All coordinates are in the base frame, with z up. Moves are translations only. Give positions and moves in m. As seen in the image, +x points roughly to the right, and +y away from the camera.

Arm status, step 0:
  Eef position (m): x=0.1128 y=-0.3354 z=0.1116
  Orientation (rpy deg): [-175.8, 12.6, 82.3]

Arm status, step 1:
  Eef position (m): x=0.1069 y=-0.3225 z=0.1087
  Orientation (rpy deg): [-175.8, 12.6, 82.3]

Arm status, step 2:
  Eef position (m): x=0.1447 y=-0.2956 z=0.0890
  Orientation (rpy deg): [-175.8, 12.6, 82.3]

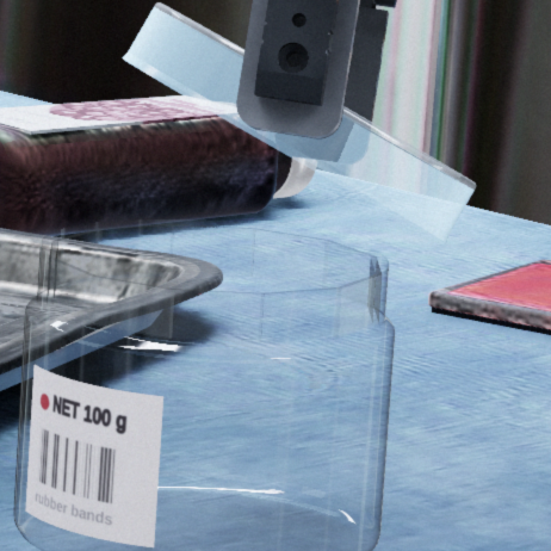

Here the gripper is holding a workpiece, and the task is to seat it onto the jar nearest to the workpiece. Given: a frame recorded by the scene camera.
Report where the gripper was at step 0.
x=0.1128 y=-0.3354 z=0.1116
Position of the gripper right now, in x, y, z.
x=0.1447 y=-0.2956 z=0.0890
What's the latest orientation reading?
[-175.8, 12.6, 82.3]
